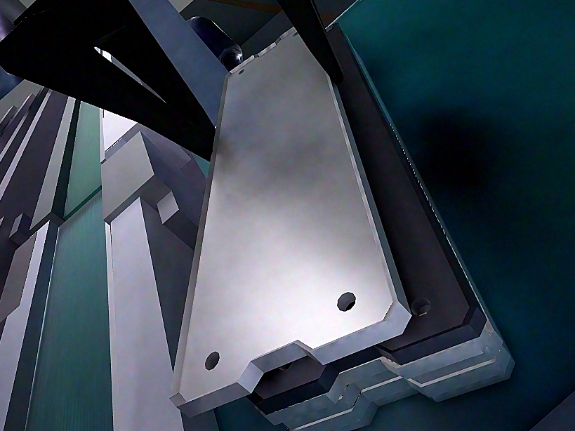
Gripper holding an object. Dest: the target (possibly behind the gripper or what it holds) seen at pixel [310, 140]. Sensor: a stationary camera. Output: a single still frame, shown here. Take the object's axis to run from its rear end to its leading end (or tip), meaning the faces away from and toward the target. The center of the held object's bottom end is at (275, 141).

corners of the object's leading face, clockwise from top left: (230, 81), (315, 21), (416, 328), (180, 421)
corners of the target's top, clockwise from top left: (251, 80), (339, 21), (488, 322), (246, 413)
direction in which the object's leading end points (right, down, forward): [0.58, 0.67, 0.47]
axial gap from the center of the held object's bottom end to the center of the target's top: 9 mm
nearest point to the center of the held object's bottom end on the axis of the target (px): (297, 123)
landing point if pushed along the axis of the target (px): (289, 157)

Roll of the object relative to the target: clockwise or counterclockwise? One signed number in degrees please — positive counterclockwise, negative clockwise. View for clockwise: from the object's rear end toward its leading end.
0

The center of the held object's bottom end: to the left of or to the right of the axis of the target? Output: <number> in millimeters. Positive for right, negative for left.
-10

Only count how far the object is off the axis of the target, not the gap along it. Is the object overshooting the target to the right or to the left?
left

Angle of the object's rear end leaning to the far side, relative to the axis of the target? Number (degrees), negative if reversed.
1

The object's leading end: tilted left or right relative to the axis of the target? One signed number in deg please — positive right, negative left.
0
